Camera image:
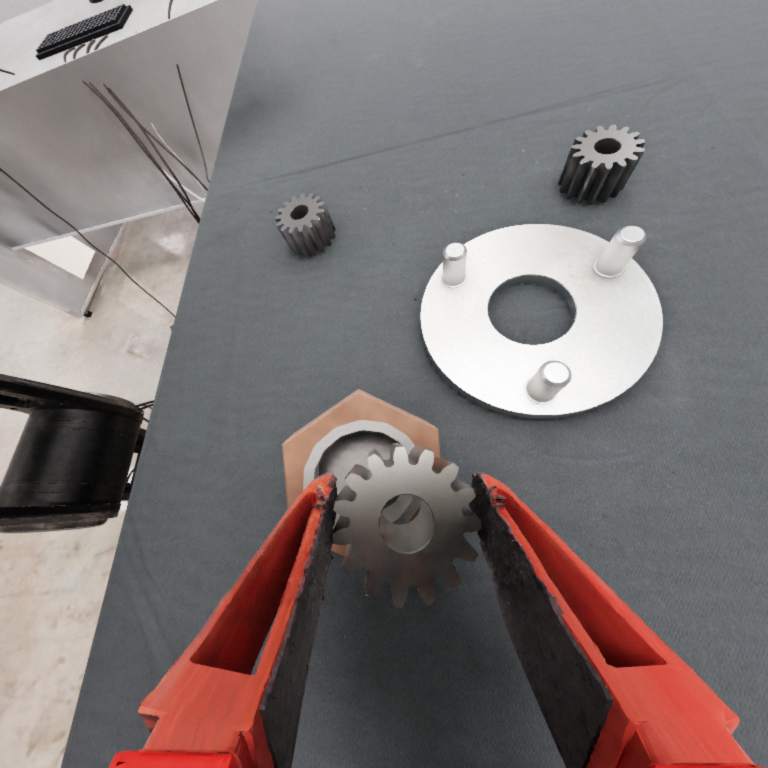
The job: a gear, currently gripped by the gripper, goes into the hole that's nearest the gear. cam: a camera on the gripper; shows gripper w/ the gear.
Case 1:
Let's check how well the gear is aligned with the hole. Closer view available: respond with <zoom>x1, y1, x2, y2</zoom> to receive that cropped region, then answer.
<zoom>290, 350, 550, 610</zoom>
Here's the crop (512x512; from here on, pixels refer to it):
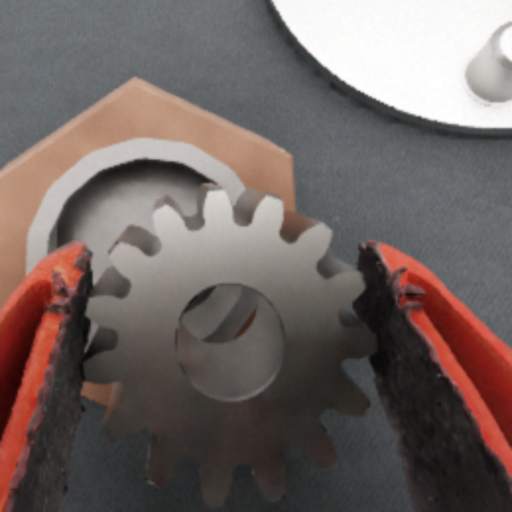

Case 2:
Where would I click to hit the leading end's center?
[216, 299]

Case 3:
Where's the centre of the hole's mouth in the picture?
[148, 258]

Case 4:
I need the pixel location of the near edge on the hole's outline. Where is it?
[128, 160]

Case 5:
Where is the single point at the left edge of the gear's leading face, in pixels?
[103, 326]

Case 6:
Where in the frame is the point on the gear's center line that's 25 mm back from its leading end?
[229, 339]

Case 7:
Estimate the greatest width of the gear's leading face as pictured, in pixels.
241 px

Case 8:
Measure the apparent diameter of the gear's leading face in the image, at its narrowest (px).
227 px

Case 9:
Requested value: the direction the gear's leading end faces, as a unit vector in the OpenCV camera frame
[-0.02, 0.18, 0.98]

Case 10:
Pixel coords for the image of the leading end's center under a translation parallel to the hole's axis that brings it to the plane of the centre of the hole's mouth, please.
[205, 264]

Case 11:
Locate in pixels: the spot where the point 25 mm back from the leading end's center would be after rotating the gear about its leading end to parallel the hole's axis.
[242, 377]

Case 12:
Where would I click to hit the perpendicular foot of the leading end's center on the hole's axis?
[151, 293]

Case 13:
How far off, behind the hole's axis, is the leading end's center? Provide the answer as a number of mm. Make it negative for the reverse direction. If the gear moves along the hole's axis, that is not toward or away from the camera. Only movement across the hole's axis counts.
4.1

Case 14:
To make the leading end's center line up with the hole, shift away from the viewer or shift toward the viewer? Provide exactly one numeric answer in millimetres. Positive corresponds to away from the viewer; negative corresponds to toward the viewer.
-4.1

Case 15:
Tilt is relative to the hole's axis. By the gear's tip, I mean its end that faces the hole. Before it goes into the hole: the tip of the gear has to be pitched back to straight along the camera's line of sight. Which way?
Toward the lens

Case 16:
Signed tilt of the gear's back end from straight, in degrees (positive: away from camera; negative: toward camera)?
-12°

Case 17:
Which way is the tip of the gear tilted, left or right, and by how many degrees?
Right, 2 degrees

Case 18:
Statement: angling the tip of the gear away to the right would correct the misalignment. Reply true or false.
false

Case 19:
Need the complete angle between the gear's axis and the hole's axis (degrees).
12 degrees
